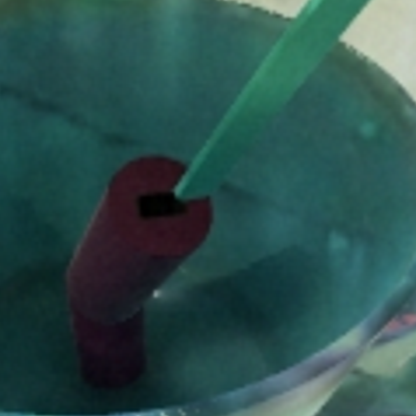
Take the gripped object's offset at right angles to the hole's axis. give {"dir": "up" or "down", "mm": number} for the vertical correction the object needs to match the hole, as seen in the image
{"dir": "up", "mm": 1.2}
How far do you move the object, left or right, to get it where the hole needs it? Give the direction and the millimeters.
1.8 mm left
